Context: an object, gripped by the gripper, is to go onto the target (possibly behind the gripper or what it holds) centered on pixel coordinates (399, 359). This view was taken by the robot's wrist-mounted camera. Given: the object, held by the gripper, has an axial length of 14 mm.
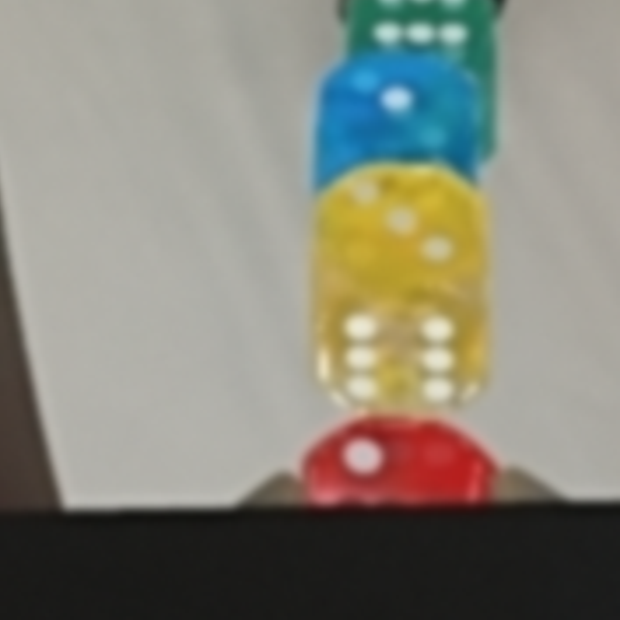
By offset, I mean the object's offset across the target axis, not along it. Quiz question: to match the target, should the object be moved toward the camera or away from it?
Toward it

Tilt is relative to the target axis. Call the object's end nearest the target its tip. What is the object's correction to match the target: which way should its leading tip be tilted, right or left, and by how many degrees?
Right, 3 degrees

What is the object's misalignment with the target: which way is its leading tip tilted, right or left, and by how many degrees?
Left, 3 degrees

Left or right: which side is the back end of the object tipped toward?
Right
